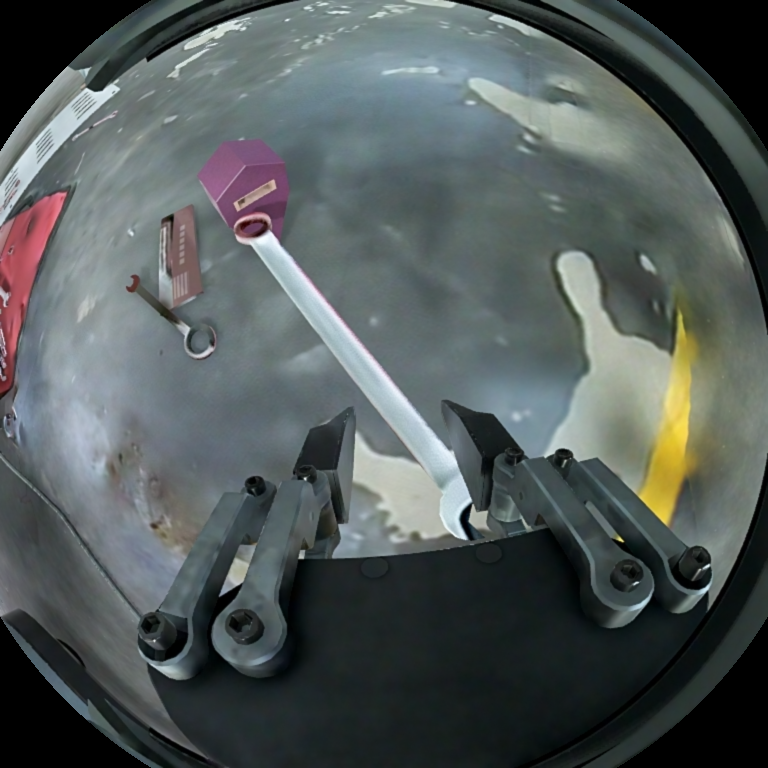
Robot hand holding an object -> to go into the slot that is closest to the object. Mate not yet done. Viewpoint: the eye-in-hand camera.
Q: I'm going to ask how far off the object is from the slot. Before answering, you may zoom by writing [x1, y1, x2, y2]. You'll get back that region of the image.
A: [140, 140, 330, 330]
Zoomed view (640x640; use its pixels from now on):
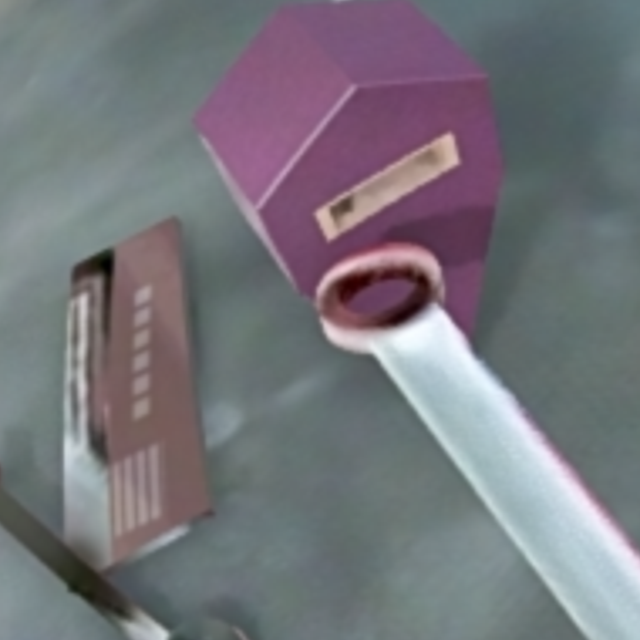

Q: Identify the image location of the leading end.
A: [356, 265]

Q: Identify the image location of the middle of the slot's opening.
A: [388, 185]

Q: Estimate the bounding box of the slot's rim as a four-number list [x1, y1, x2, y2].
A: [327, 140, 447, 232]

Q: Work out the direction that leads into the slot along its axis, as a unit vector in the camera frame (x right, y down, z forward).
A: [-0.62, -0.79, 0.01]

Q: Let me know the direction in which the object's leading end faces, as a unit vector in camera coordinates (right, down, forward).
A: [-0.62, -0.77, 0.17]

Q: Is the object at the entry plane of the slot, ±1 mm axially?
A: no

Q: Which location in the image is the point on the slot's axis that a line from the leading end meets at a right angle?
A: [416, 219]

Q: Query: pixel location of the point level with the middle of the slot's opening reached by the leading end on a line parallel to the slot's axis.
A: [329, 230]

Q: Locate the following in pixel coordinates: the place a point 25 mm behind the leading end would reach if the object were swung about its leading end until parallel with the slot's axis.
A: [417, 345]

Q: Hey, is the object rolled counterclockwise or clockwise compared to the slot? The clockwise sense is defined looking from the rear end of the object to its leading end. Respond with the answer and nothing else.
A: clockwise

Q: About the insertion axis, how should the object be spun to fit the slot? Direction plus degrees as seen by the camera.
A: CCW 7°

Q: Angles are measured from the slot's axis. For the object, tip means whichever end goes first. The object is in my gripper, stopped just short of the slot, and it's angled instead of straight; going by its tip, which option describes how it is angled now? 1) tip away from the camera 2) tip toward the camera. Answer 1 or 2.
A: 1

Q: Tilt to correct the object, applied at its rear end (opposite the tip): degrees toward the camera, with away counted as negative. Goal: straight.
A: -9°

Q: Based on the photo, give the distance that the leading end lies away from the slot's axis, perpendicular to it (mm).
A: 14.2
